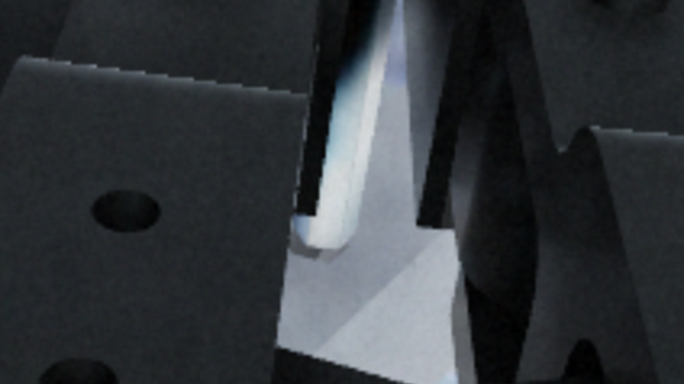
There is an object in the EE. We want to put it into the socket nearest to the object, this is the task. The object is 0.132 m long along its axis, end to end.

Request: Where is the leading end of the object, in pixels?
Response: (324, 228)
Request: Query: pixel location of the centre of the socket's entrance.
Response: (312, 237)
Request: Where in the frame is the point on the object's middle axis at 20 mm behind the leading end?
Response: (351, 60)
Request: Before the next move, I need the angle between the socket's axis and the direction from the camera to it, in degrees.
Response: 51°
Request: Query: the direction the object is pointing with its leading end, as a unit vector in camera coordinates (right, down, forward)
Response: [-0.15, 0.83, 0.55]
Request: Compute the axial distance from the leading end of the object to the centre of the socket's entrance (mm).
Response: 5.6 mm
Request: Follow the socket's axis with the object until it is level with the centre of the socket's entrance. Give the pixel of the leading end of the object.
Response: (307, 272)
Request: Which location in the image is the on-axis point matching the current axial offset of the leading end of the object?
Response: (328, 194)
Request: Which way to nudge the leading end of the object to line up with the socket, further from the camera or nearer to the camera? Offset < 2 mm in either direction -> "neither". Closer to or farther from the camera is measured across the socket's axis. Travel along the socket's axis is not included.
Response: Further
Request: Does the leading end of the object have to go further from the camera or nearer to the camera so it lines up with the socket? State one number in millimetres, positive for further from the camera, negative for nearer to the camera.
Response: 5.2
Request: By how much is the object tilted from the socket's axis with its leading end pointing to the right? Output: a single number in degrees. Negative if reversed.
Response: 9
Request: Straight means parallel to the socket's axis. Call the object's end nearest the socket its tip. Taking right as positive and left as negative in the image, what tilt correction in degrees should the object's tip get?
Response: -9°
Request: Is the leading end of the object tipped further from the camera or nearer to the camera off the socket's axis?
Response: Further
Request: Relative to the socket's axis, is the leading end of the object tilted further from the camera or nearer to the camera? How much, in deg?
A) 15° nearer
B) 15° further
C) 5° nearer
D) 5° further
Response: D
